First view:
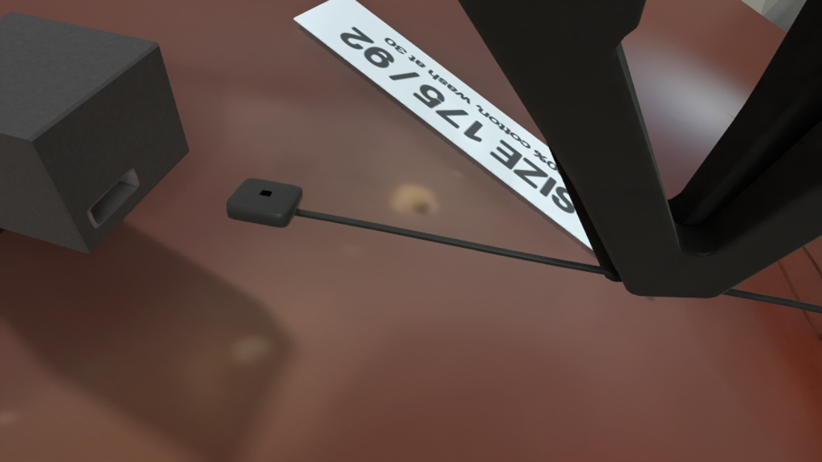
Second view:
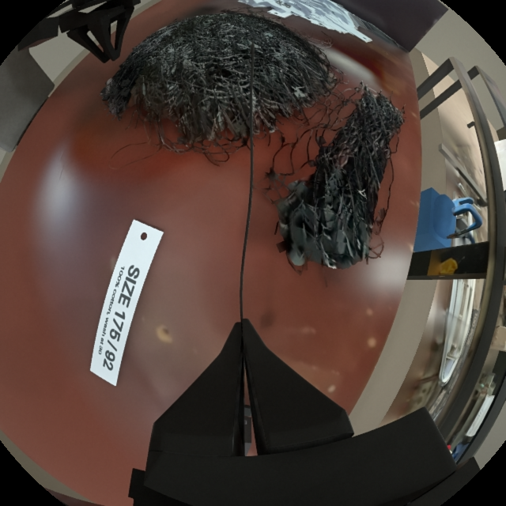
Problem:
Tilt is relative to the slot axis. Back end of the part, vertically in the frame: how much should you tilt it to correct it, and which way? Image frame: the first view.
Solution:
3.8°, down
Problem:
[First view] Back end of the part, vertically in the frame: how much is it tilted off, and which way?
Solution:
3.8°, up
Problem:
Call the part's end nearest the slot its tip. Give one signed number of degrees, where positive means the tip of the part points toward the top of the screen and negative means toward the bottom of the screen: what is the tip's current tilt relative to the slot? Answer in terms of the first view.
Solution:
-3.8
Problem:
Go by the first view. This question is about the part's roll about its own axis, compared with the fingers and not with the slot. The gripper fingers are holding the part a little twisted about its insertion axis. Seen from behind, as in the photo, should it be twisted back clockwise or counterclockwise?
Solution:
Counterclockwise
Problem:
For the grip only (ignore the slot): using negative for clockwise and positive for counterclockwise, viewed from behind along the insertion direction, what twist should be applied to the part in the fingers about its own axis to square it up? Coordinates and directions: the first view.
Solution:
17.9°
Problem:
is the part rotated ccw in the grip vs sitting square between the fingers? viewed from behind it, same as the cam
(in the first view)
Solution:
no
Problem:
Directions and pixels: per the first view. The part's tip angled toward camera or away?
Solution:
toward
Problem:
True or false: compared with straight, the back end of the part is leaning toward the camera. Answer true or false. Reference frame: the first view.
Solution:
false
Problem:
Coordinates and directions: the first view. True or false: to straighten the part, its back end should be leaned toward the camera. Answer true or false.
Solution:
true
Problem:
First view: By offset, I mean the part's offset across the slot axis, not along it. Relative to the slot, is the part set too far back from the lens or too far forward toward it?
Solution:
Too far forward toward the lens, 7.6 mm.
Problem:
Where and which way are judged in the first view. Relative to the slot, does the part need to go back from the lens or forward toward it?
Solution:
Back from the lens, 7.6 mm.
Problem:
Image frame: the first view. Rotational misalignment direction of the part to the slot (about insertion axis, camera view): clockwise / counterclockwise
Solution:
clockwise
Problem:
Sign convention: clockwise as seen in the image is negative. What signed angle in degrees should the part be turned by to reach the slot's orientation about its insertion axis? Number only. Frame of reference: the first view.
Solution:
15.0
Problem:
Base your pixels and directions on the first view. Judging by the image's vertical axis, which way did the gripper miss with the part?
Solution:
Up
